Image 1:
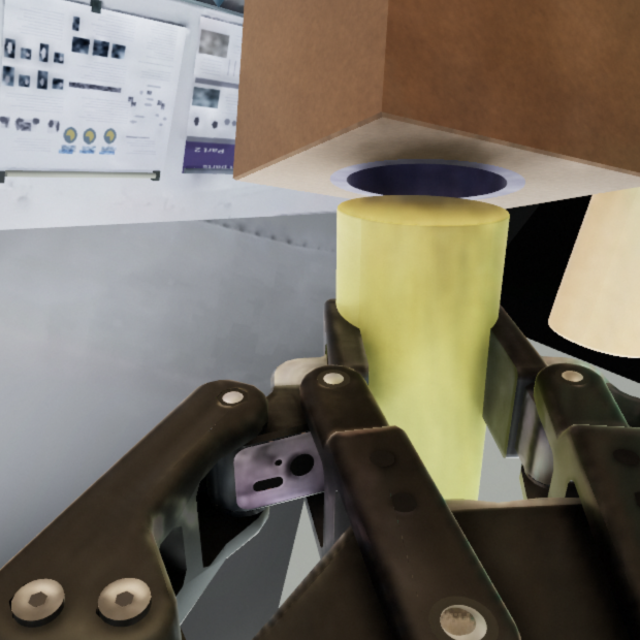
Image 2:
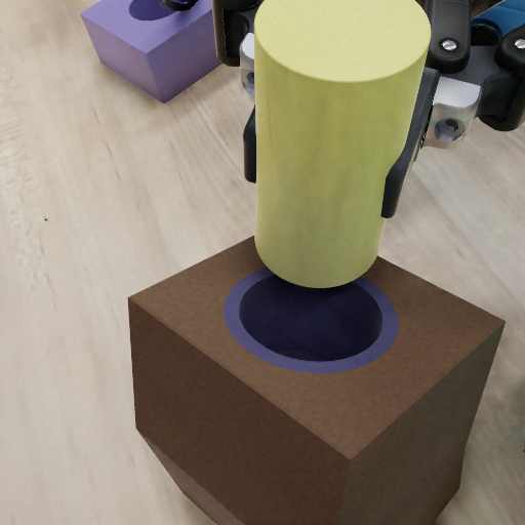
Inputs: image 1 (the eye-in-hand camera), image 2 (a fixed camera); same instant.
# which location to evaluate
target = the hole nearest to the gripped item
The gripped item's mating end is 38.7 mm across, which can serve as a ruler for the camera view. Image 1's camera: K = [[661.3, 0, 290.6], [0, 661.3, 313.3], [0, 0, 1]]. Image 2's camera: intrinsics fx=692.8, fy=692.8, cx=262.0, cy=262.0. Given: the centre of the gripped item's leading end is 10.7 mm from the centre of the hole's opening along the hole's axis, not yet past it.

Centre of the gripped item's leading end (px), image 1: [421, 208]
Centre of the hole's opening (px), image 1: [425, 183]
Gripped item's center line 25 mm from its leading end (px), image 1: [413, 313]
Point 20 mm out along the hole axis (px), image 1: [420, 260]
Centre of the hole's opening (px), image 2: [311, 312]
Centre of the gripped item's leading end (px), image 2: [317, 236]
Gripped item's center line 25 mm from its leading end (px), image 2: [323, 179]
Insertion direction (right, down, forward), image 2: [-0.06, 0.83, 0.56]
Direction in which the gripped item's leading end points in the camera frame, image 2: [-0.01, 0.59, 0.80]
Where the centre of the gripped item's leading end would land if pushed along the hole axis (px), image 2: [313, 265]
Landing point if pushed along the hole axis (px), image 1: [424, 160]
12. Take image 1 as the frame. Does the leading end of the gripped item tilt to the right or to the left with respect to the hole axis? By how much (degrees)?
0°
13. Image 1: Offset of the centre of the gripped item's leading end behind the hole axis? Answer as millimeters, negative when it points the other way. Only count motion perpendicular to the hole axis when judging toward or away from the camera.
-24
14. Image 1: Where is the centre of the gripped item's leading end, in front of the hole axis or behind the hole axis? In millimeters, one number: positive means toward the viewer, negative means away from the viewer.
24
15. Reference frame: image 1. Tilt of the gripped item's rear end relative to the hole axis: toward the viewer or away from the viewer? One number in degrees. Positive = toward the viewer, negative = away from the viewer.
-20
